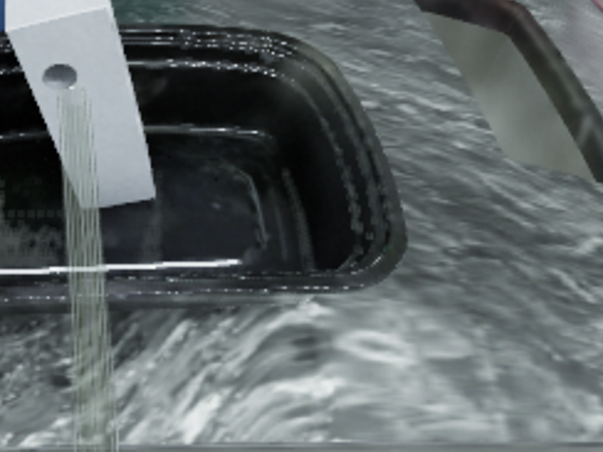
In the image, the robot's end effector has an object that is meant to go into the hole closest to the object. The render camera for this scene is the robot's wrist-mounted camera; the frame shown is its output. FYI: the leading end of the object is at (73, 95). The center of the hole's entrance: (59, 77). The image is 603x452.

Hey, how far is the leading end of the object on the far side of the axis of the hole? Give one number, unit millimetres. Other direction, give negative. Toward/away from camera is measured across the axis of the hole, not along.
-1.9
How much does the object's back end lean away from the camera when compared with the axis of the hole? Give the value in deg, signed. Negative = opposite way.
-1
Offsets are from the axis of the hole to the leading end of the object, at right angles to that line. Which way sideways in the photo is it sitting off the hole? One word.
right
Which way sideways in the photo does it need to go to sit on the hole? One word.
left
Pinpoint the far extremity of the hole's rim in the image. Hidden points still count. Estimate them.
(61, 90)
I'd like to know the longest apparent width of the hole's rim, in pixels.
36 px
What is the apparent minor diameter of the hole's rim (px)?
26 px
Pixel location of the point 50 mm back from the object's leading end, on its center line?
(81, 200)
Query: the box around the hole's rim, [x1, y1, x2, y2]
[42, 64, 77, 90]
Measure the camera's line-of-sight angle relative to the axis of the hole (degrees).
38°
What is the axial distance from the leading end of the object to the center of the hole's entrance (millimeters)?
13.5 mm
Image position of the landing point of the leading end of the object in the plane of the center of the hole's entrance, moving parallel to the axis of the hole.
(71, 72)
